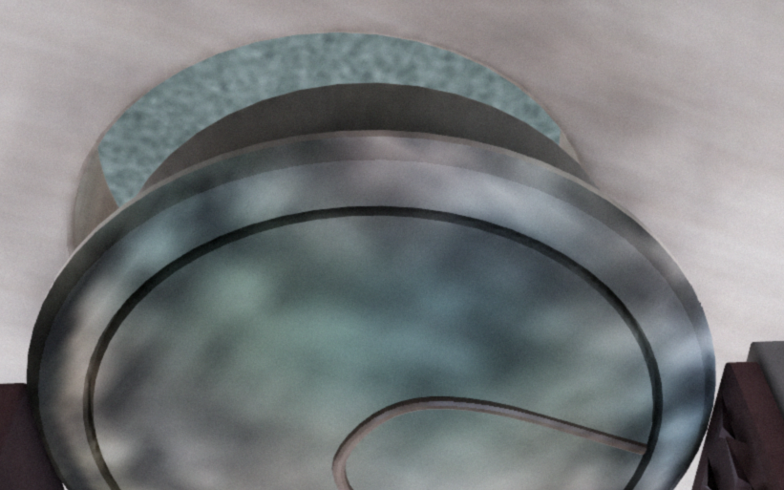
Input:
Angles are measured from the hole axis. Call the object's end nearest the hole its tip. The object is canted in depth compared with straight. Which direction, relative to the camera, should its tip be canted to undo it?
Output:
Toward the camera
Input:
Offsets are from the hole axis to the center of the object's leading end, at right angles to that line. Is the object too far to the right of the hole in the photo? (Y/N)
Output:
Y
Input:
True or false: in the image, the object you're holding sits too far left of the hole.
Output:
False
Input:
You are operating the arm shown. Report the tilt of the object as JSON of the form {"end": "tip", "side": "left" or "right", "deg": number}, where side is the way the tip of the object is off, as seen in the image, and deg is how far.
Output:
{"end": "tip", "side": "right", "deg": 3}
